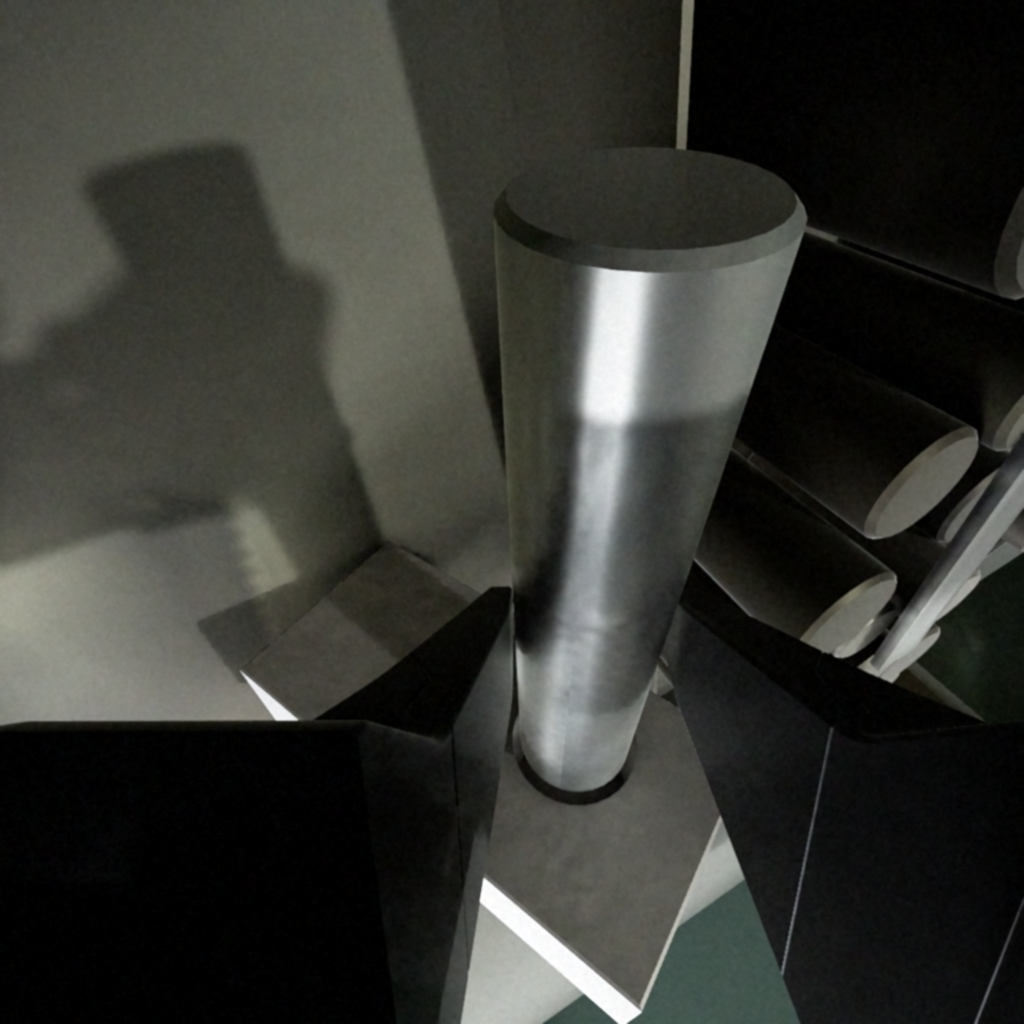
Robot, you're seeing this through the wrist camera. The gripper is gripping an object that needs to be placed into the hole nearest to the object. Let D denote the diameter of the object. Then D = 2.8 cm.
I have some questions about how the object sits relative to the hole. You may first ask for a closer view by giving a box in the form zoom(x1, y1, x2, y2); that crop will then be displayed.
zoom(340, 340, 840, 840)
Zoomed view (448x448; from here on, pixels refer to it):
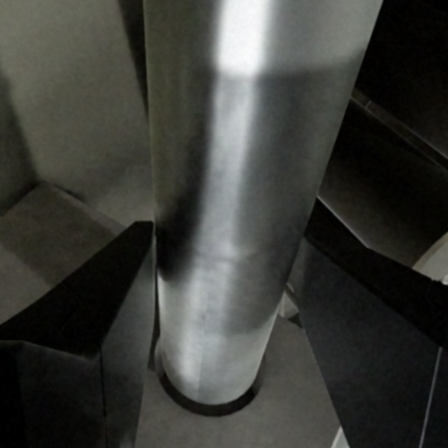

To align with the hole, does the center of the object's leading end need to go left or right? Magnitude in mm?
0 mm

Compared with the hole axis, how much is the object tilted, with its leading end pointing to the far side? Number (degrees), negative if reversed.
2.8

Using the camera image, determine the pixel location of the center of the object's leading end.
(209, 354)

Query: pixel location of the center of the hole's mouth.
(209, 357)

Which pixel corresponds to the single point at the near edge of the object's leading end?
(204, 405)

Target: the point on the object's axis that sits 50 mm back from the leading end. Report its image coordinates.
(221, 267)

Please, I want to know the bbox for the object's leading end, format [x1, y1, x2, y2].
[161, 309, 258, 405]

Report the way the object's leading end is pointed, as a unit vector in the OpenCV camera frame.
[0.03, 0.67, 0.74]

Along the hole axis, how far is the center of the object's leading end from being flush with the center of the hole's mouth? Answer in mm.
1 mm

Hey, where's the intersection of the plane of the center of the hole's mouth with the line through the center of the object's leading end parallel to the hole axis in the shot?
(209, 356)
